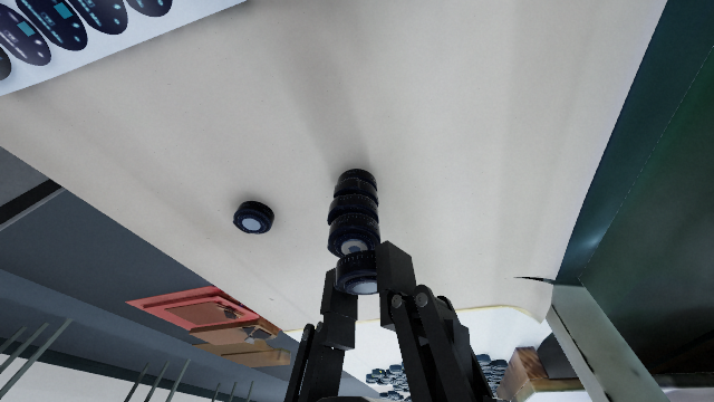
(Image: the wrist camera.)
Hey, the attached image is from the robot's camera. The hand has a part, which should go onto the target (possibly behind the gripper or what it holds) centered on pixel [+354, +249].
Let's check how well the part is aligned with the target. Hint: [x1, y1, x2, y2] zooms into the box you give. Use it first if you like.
[320, 210, 440, 330]
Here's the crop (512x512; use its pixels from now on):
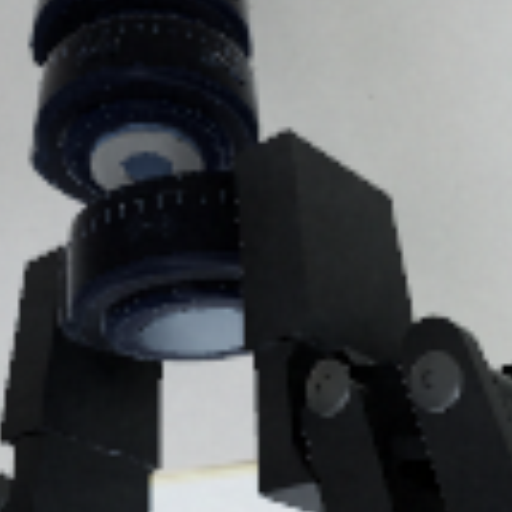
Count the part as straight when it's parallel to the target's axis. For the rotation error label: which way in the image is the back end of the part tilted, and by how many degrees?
Right, 4°
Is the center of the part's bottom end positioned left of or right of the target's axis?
right
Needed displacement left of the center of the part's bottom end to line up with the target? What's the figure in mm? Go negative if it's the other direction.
5
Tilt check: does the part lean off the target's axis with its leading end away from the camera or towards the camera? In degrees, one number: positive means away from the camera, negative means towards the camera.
-8
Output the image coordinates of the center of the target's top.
x=146, y=169
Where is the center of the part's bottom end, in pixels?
x=189, y=230
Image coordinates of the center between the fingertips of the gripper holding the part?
x=195, y=253
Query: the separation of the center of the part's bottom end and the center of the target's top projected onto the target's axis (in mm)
10
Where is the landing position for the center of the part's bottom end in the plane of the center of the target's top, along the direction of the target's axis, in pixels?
x=189, y=160
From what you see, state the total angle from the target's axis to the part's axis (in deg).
9
